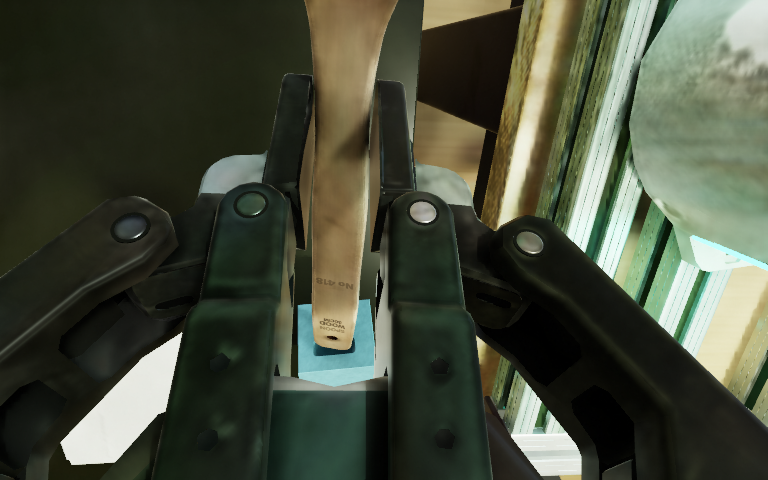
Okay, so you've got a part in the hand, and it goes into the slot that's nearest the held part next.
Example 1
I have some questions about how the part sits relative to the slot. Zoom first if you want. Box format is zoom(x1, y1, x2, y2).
zoom(270, 270, 390, 390)
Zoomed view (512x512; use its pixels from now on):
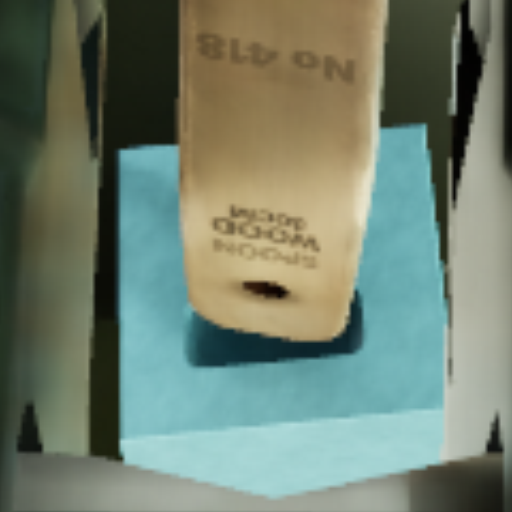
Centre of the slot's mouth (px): [274, 327]
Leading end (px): [269, 312]
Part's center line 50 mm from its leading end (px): [274, 179]
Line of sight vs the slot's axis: 25°
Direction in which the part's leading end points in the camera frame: [-0.11, 0.50, 0.86]
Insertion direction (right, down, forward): [-0.05, 0.61, 0.79]
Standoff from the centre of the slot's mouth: 0.004 m
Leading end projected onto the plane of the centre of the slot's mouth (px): [270, 325]
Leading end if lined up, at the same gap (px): [272, 314]

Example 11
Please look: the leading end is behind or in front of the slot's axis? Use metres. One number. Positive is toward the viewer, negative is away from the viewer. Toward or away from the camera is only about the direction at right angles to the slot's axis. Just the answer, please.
0.000

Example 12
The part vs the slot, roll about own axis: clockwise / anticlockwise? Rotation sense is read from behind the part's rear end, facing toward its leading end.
Clockwise

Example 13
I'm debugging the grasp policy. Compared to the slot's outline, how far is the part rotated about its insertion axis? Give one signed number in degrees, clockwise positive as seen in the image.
15°

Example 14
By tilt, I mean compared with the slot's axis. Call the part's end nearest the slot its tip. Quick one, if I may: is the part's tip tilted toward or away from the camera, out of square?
Away
